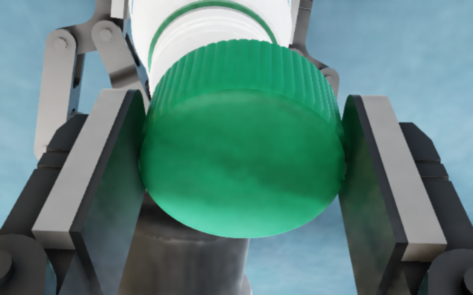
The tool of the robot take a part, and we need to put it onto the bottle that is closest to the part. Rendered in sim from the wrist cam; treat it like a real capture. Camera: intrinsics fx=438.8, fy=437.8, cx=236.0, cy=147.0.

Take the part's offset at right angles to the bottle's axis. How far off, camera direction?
2 mm too close to the camera.
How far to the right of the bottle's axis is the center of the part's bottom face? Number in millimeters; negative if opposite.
6
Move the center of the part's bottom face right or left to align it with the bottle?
Left
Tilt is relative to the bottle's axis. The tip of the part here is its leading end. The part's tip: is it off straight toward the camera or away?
Toward, by 2.9°.
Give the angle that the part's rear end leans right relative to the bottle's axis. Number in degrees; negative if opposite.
-6.0
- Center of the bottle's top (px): (216, 91)
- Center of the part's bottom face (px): (243, 123)
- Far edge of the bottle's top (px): (222, 144)
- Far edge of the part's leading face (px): (249, 188)
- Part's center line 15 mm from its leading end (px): (241, 169)
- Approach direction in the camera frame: [-0.07, -0.60, 0.79]
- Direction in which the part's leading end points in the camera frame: [0.03, -0.65, 0.76]
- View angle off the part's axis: 37.5°
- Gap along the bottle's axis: 19 mm
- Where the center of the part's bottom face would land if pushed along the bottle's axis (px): (237, 82)
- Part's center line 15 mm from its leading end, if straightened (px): (249, 166)
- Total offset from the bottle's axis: 6 mm
